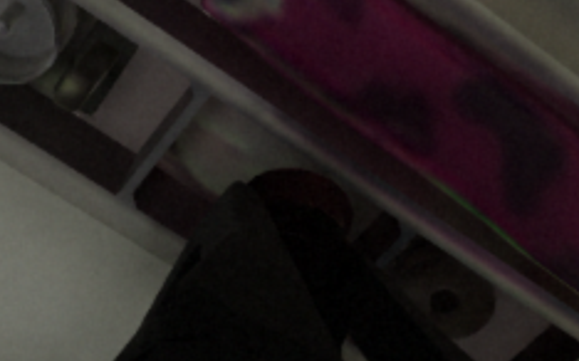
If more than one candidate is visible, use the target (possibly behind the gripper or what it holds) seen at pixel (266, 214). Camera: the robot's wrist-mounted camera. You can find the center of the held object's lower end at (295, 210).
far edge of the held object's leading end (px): (286, 248)
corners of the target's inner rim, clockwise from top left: (211, 93), (410, 227), (316, 322), (124, 201)
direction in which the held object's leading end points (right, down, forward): [0.09, -0.61, 0.79]
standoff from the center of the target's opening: 5.3 mm
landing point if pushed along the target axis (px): (298, 193)
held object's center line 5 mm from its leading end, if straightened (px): (292, 226)
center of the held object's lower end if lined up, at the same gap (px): (263, 231)

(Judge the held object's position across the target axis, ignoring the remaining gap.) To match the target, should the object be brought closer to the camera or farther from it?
Farther

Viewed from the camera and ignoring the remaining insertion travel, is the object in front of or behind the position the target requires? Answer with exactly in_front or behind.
in_front

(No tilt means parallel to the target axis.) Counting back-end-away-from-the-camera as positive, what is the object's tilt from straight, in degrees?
10.7 degrees

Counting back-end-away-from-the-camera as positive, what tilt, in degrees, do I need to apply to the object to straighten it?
-10.7 degrees
